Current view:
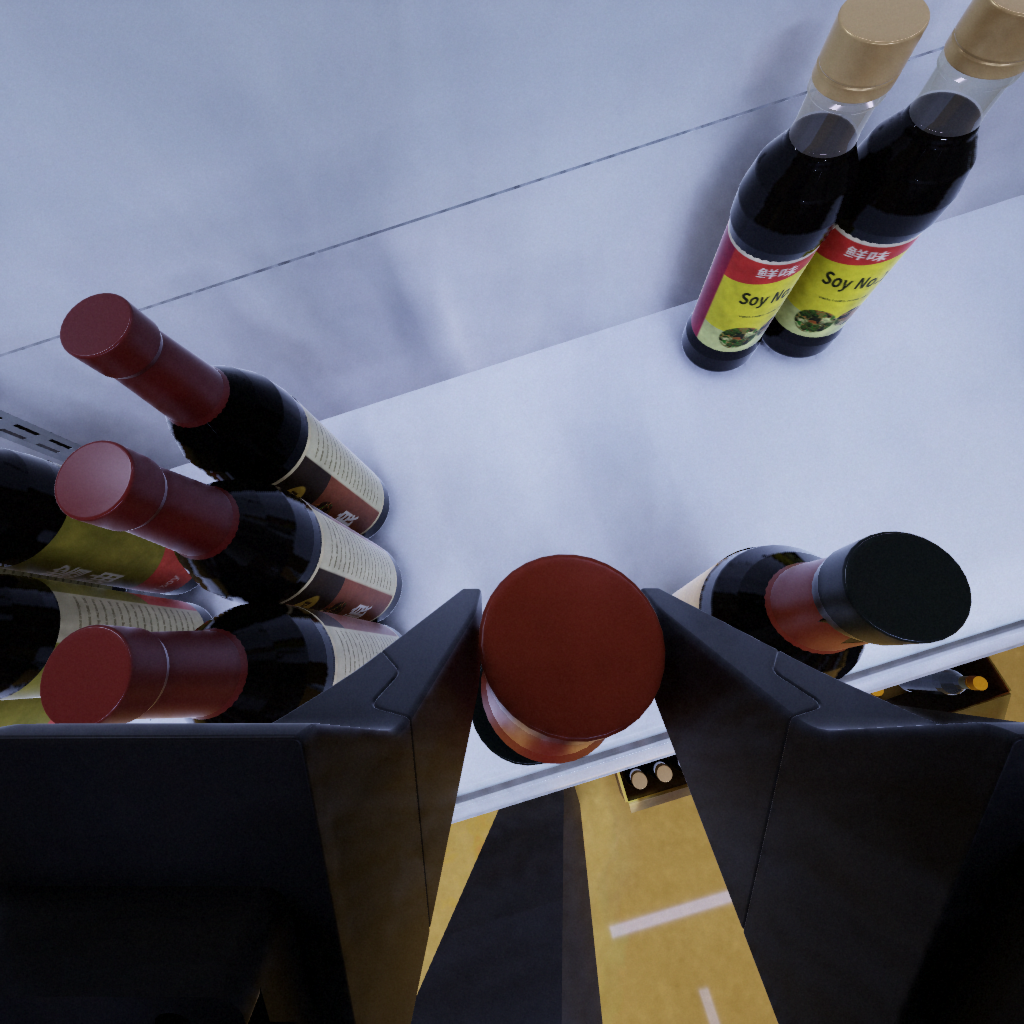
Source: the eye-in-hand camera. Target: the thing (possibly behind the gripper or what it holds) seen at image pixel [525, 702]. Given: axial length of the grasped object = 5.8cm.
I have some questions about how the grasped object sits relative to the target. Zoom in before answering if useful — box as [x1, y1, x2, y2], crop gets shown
[400, 520, 700, 820]
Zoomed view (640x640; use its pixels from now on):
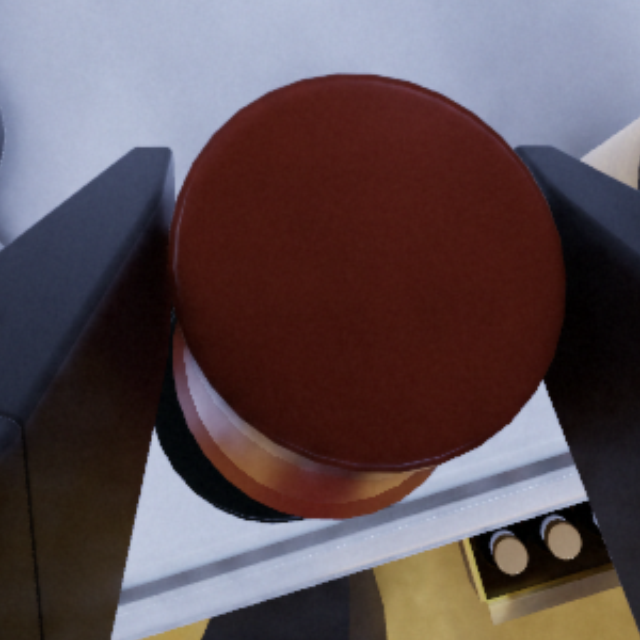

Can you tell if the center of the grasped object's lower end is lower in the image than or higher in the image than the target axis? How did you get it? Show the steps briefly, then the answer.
Leading end at (320, 353), target at (266, 389)
Gap along the axis ≈ 6.8 mm
Pushed straight on, it lands at (321, 351)
Its miss has a component of 39.0 px toward the top of the picture
Scale that way ≈ 7.8 px/mm
Offset = 39.0 / 7.8 = 5.0 mm
Answer: higher

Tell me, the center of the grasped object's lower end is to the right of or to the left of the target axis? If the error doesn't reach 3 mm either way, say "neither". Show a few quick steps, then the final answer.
Leading end at (320, 353), target at (266, 389)
Gap along the axis ≈ 6.8 mm
Pushed straight on, it lands at (321, 351)
Its miss has a component of 55.4 px to the right
Scale that way ≈ 7.32 px/mm
Offset = 55.4 / 7.32 = 7.6 mm
Answer: right

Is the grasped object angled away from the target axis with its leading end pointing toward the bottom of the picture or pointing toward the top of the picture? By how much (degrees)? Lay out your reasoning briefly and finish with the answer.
Leading end at (320, 353)
50 mm back along its center line: (357, 263)
If it were straight, that would be at (303, 385)
The difference has a component of 121.5 px toward the top of the picture
At about 12.16 px/mm, that's 121.5 / 12.16 = 10.0 mm
Its tail end leans asin(10.0 / 50) = 12° that way, so its leading end points toward the bottom of the picture
Answer: down, 12 degrees

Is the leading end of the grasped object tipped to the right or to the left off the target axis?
left

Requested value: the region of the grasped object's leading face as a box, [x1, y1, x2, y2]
[172, 209, 468, 519]

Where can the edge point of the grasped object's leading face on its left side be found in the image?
(171, 350)

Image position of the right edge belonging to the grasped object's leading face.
(469, 357)

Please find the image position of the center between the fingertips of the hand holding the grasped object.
(320, 193)

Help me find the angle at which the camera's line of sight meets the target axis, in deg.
6 degrees

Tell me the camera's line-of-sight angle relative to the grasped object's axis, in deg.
10 degrees

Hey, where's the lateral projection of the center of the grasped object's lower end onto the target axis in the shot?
(262, 394)
